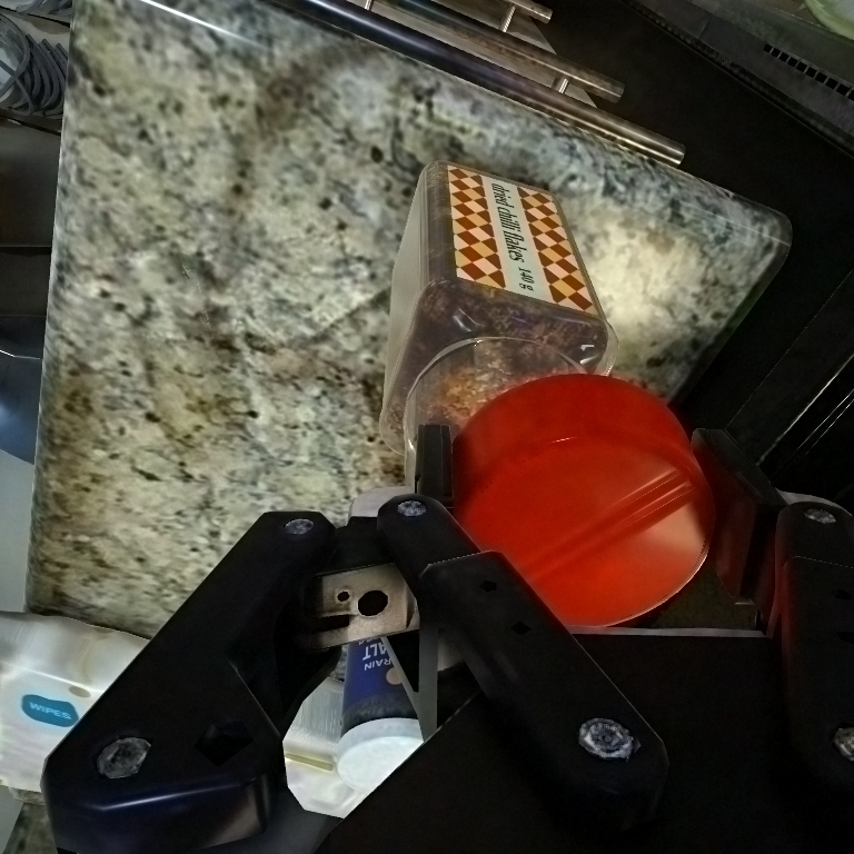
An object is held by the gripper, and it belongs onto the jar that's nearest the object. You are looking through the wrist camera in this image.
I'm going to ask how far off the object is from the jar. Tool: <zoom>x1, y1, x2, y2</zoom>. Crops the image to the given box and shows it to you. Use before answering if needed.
<zoom>330, 150, 850, 670</zoom>
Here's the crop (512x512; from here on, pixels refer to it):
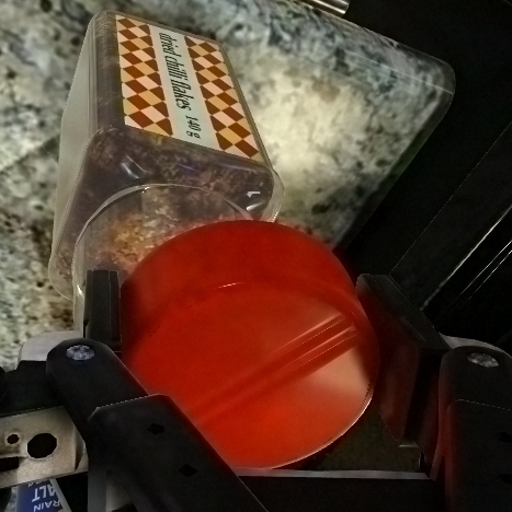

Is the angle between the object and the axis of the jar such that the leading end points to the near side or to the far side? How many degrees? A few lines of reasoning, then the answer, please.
Leading end at x=231, y=324
20 mm back along its center line: x=245, y=381
If it were straight, that would be at x=246, y=387
The difference has a component of 5.6 px to the near side
At about 3.2 px/mm, that's 5.6 / 3.2 = 1.7 mm
Its tail end leans asin(1.7 / 20) = 5° that way, so its leading end points to the far side
Final answer: far side, 5 deg

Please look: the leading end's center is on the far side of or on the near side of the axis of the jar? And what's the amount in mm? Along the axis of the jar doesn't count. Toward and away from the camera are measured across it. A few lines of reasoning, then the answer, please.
Leading end at x=231, y=324, jar at x=173, y=316
Gap along the axis ≈ 11.3 mm
Pushed straight on, it lands at x=224, y=294
Its miss has a component of 11.8 px to the near side
Scale that way ≈ 3.0 px/mm
Offset = 11.8 / 3.0 = 3.9 mm
Final answer: near side, 3.9 mm

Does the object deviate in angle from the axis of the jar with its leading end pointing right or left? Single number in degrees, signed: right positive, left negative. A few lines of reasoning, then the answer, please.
Leading end at x=231, y=324
20 mm back along its center line: x=245, y=381
If it were straight, that would be at x=246, y=387
The difference has a component of 0.3 px left
At about 4.76 px/mm, that's 0.3 / 4.76 = 0.1 mm
Its tail end leans asin(0.1 / 20) = 0° that way
Final answer: 0
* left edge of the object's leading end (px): x=113, y=346
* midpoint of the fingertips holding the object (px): x=230, y=304
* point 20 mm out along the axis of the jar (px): x=181, y=372
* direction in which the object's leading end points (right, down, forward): [0.01, -0.54, 0.84]
